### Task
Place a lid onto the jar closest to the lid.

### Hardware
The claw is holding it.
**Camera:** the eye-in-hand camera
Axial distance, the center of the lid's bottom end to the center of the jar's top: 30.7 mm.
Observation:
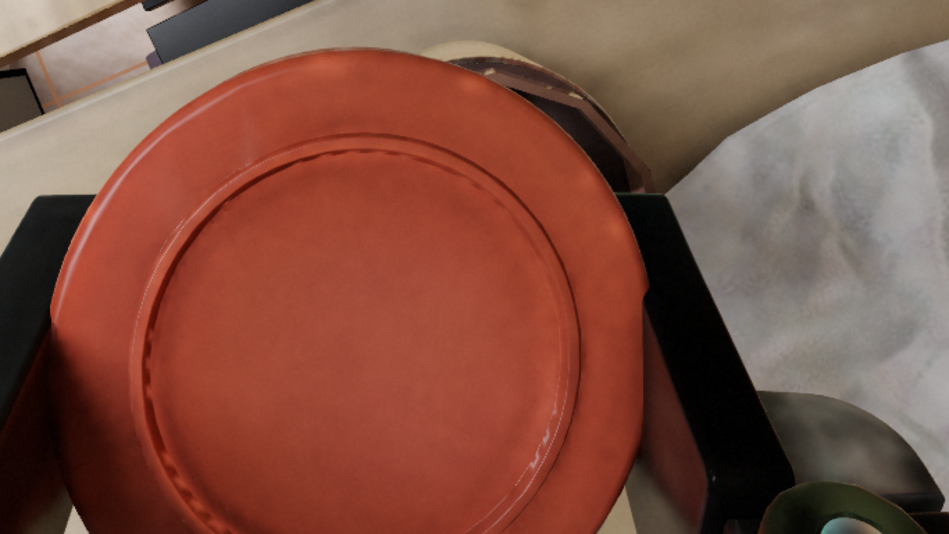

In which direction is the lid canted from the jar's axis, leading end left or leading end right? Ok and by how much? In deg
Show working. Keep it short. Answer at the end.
Leading end at (352, 310)
10 mm back along its center line: (354, 335)
If it were straight, that would be at (341, 342)
The difference has a component of 12.6 px right
At about 10.29 px/mm, that's 12.6 / 10.29 = 1.2 mm
Its tail end leans asin(1.2 / 10) = 7° that way, so its leading end points left
=> Left, 7°

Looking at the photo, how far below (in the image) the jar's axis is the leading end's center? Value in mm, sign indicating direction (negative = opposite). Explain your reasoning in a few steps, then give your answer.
Leading end at (352, 310), jar at (489, 252)
Gap along the axis ≈ 30.7 mm
Pushed straight on, it lands at (376, 241)
Its miss has a component of 10.3 px up in the image
Scale that way ≈ 7.12 px/mm
Offset = 10.3 / 7.12 = 1.4 mm
=> -1.4

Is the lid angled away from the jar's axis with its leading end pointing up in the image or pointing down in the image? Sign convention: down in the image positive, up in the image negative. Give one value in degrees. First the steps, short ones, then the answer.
Leading end at (352, 310)
10 mm back along its center line: (354, 335)
If it were straight, that would be at (341, 342)
The difference has a component of 6.6 px up in the image
At about 10.26 px/mm, that's 6.6 / 10.26 = 0.6 mm
Its tail end leans asin(0.6 / 10) = 3° that way, so its leading end points down in the image
=> 3

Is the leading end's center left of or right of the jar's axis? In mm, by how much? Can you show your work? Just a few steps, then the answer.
Leading end at (352, 310), jar at (489, 252)
Gap along the axis ≈ 30.7 mm
Pushed straight on, it lands at (376, 241)
Its miss has a component of 113.2 px left
Scale that way ≈ 7.14 px/mm
Offset = 113.2 / 7.14 = 15.9 mm
=> Left, 15.9 mm
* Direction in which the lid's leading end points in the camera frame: [-0.09, 0.05, 0.99]
